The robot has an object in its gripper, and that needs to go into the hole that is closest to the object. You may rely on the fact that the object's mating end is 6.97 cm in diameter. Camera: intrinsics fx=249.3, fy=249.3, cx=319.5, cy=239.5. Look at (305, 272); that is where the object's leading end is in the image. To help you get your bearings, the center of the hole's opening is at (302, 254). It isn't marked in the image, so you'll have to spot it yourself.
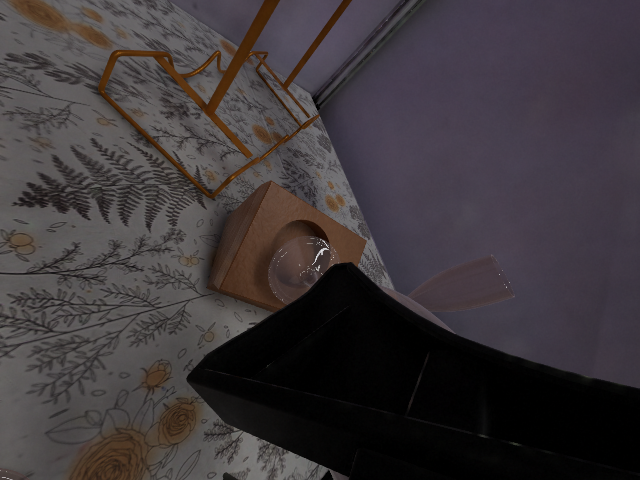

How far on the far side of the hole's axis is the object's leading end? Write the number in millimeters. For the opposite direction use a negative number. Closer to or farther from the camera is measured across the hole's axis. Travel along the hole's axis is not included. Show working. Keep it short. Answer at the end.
Leading end at (305, 272), hole at (302, 254)
Gap along the axis ≈ 26.5 mm
Pushed straight in, it lands at (293, 268)
Its miss has a component of 5.7 px to the near side
Scale that way ≈ 0.85 px/mm
Offset = 5.7 / 0.85 = 6.7 mm
So: -6.7
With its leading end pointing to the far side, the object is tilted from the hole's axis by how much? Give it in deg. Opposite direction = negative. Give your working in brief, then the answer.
Leading end at (305, 272)
20 mm back along its center line: (311, 279)
If it were straight, that would be at (316, 275)
The difference has a component of 3.9 px to the near side
At about 0.97 px/mm, that's 3.9 / 0.97 = 4.0 mm
Its back end leans asin(4.0 / 20) = 12° that way, so its leading end points to the far side
So: 12
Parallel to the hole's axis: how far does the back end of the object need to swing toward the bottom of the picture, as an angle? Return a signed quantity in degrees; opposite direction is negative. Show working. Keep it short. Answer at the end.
Leading end at (305, 272)
20 mm back along its center line: (311, 279)
If it were straight, that would be at (316, 275)
The difference has a component of 5.5 px toward the bottom of the picture
At about 1.16 px/mm, that's 5.5 / 1.16 = 4.7 mm
Its back end leans asin(4.7 / 20) = 14° that way, so its leading end points toward the top of the picture
So: -14
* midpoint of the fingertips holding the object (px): (383, 321)
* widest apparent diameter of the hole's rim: 69 px
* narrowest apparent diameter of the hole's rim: 60 px
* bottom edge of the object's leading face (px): (295, 306)
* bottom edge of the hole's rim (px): (294, 288)
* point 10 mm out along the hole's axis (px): (307, 254)
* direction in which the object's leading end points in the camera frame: [-0.29, -0.21, 0.93]
